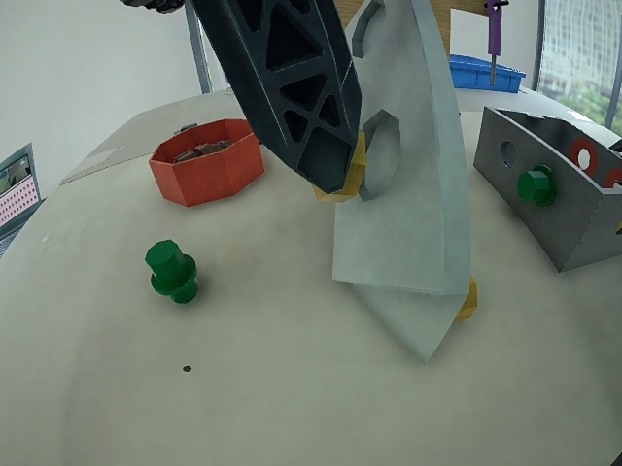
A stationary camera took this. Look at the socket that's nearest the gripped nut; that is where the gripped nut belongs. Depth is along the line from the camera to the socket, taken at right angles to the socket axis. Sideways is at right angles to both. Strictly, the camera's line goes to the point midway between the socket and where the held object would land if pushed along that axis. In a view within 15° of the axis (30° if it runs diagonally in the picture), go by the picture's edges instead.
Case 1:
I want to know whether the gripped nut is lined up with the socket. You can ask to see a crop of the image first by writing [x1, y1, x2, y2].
[250, 100, 450, 300]
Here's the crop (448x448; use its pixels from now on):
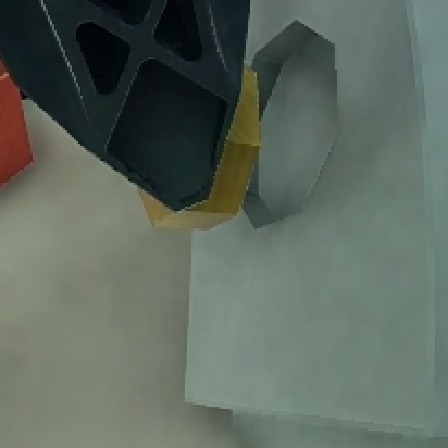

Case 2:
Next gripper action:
Tilt the gripped nut's back end 4.6° up in the image, pivoting on its leading end. Move the gripped nut 4.6 mm up in the image. Then guide it straight in.
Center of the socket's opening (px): (276,123)
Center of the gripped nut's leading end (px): (221,139)
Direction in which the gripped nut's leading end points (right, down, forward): [0.96, 0.03, 0.27]
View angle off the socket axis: 61.2°
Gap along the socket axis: 9.0 mm
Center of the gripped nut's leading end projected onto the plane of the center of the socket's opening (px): (270,150)
